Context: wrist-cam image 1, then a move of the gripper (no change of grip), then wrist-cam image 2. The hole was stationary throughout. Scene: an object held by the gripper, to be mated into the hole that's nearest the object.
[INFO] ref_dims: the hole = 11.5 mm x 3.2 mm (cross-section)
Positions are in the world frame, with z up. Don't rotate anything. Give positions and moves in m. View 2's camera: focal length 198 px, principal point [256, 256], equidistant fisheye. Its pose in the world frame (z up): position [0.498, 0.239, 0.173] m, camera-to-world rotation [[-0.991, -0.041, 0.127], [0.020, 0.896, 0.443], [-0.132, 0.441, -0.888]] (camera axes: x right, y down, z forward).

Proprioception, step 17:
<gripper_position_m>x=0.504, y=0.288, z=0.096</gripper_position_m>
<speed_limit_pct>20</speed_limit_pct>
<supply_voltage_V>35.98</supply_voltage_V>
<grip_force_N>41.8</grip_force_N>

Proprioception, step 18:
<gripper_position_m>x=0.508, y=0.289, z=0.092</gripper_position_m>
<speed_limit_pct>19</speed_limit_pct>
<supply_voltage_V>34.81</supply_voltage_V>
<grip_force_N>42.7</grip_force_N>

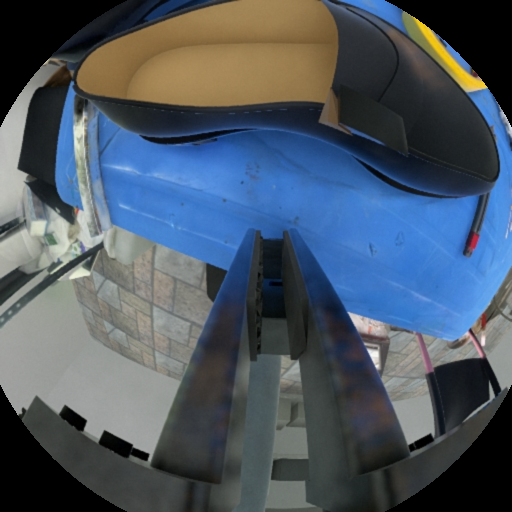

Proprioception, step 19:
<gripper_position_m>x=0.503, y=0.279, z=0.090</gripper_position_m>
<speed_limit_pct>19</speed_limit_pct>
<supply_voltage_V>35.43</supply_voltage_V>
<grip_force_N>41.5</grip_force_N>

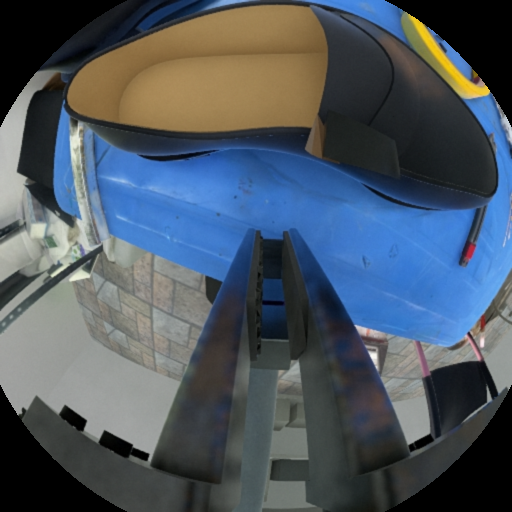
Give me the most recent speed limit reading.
19%
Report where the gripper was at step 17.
x=0.504, y=0.288, z=0.096
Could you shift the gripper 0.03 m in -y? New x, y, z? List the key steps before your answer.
Now at x=0.503, y=0.279, z=0.090
Move by x=0.000, y=-0.030, z=0.000
x: 0.503 + 0.000 = 0.503
y: 0.279 - 0.030 = 0.249
z: 0.090 + 0.000 = 0.090
Answer: x=0.503, y=0.249, z=0.090
